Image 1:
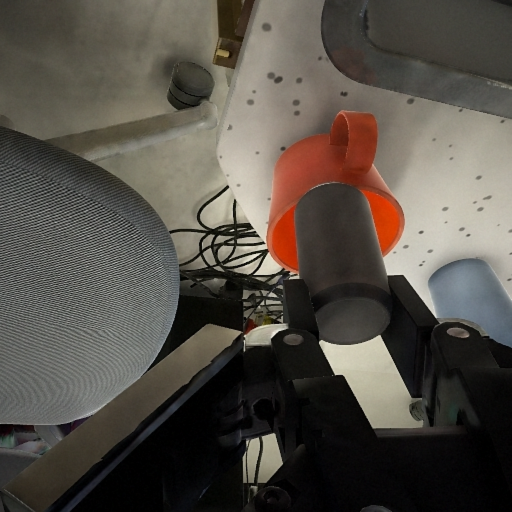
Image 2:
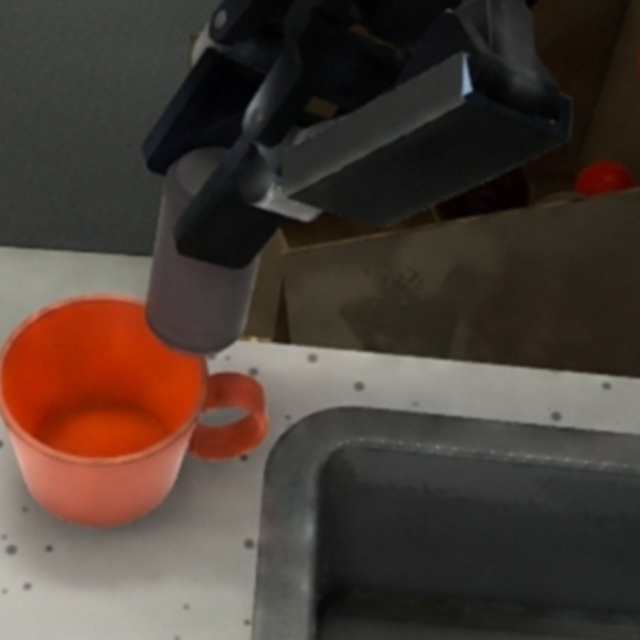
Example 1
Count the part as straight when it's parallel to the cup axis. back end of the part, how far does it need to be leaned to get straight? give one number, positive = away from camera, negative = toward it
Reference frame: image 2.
-5°
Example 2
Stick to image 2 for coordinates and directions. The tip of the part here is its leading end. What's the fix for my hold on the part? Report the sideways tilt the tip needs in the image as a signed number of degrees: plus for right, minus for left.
5°
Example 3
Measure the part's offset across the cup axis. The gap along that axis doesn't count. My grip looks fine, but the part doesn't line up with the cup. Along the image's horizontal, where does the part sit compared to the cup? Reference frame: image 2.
To the right of it.
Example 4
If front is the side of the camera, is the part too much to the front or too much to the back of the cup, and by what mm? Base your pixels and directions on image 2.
Too much to the back, 12 mm.
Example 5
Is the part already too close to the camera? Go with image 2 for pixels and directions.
No
